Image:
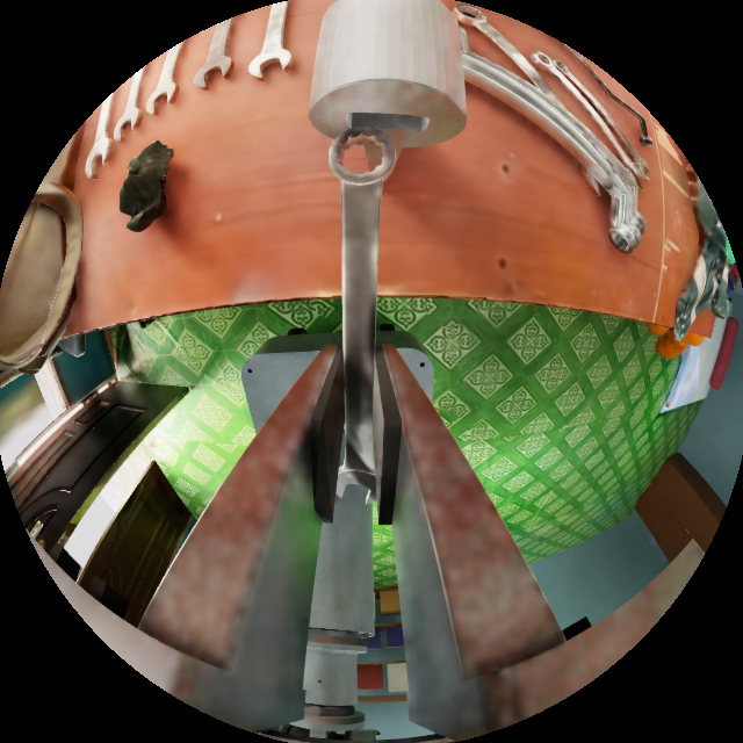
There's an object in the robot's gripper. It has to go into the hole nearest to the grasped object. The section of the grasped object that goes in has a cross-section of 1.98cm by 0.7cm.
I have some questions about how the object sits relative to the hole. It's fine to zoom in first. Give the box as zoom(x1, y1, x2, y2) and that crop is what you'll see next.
zoom(230, 90, 500, 360)
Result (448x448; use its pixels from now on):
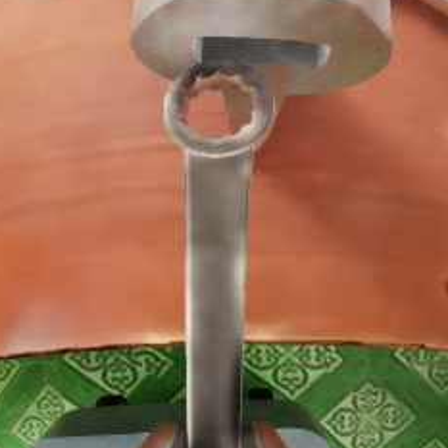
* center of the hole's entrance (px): (261, 51)
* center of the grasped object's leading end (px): (220, 65)
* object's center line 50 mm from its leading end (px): (214, 321)
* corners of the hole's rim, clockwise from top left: (190, 37), (334, 45), (322, 70), (195, 62)
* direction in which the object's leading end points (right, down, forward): [0.02, -0.90, -0.44]
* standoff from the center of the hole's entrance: 2.1 mm
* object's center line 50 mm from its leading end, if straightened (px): (212, 322)
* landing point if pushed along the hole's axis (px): (221, 56)
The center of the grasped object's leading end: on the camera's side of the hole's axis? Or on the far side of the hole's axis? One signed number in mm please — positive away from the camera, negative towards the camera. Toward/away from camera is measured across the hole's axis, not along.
2.4
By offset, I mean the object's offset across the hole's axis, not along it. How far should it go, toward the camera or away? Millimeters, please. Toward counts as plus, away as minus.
+2.4 mm
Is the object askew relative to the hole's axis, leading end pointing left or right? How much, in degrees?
left, 0.5 degrees
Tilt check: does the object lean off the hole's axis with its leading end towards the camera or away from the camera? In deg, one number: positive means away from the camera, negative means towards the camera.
-0.7
